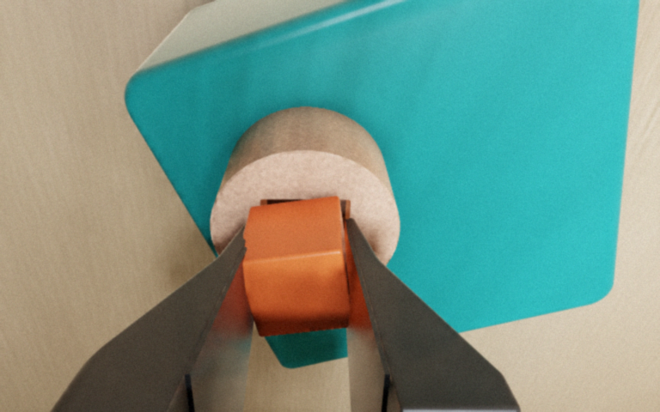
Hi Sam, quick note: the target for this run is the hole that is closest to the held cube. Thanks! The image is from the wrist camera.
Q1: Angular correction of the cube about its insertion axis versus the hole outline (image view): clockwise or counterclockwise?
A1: clockwise

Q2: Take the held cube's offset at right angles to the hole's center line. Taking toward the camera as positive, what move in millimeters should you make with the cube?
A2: -1.5 mm

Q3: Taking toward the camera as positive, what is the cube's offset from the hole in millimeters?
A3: 1.5 mm

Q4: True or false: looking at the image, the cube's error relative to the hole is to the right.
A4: False

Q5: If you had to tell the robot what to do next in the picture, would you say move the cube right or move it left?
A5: I'd say move it right.

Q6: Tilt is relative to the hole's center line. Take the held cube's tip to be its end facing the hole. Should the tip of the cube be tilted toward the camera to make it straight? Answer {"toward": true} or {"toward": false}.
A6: {"toward": true}
